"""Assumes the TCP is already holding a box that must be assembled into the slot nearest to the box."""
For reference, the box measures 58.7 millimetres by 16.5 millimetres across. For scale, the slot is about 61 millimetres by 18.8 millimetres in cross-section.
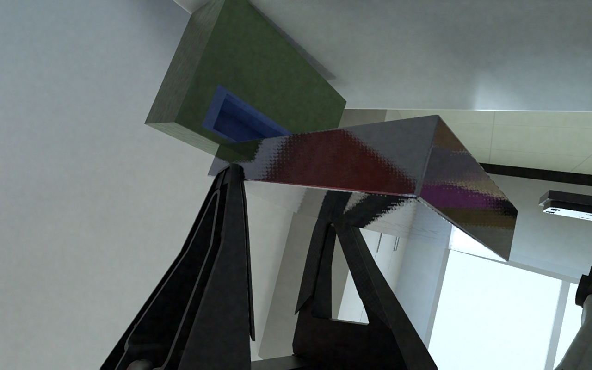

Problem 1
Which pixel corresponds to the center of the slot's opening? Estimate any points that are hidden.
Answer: (265, 138)
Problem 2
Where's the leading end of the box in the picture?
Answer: (263, 182)
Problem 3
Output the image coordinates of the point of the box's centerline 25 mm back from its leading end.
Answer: (291, 185)
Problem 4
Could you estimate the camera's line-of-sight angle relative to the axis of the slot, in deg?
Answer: 37.5
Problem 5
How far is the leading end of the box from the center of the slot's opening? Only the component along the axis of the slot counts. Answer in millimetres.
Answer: 8.6 mm
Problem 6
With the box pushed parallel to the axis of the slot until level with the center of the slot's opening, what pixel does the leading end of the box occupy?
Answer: (253, 180)
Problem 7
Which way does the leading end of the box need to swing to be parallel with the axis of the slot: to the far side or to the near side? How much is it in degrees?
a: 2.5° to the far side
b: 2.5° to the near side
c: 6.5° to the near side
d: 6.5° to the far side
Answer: c
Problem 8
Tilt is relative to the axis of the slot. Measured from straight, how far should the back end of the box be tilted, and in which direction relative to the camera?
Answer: 6.5°, away from the camera
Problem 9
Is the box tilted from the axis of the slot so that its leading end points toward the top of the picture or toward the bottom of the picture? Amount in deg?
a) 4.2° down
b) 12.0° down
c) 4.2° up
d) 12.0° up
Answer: a
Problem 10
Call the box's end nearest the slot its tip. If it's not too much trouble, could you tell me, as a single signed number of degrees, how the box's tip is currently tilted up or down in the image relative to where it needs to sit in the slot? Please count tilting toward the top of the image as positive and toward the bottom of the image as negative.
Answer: -4.2°
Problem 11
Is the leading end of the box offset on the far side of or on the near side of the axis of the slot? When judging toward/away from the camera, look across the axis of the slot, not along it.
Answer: near side
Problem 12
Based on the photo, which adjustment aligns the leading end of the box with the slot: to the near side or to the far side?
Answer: far side
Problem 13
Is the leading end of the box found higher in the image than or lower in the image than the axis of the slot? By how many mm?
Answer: 24.0 mm lower
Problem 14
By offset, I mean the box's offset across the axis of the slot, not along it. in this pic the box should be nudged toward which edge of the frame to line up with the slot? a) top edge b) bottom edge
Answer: a
